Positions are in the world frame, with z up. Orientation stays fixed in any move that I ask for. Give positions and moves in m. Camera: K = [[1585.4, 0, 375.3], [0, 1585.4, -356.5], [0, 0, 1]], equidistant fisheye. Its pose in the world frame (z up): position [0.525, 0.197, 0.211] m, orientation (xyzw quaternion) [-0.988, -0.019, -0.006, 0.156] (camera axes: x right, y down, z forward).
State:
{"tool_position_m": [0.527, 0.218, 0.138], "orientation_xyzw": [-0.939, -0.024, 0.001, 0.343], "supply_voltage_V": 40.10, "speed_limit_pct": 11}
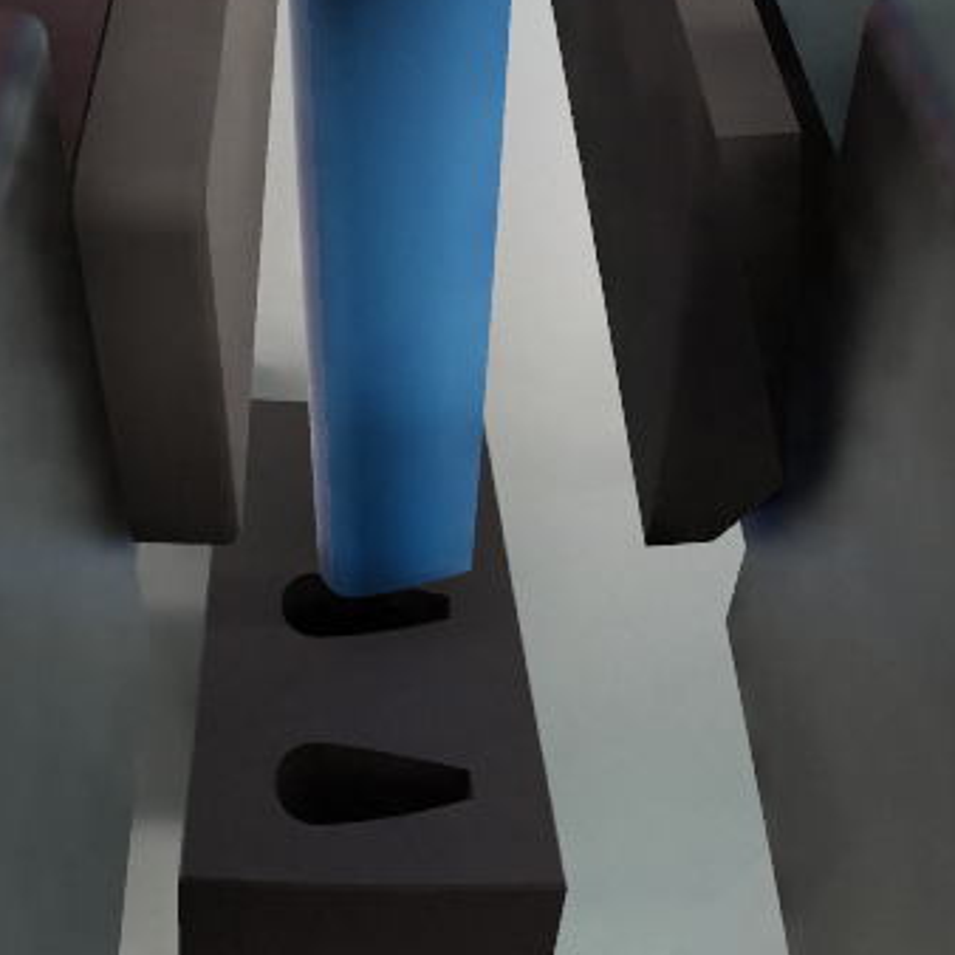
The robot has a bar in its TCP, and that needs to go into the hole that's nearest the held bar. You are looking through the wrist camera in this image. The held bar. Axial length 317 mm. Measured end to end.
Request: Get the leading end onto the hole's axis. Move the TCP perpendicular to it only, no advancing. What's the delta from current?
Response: [-0.002, 0.001, -0.002]
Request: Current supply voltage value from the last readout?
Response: 40.10 V
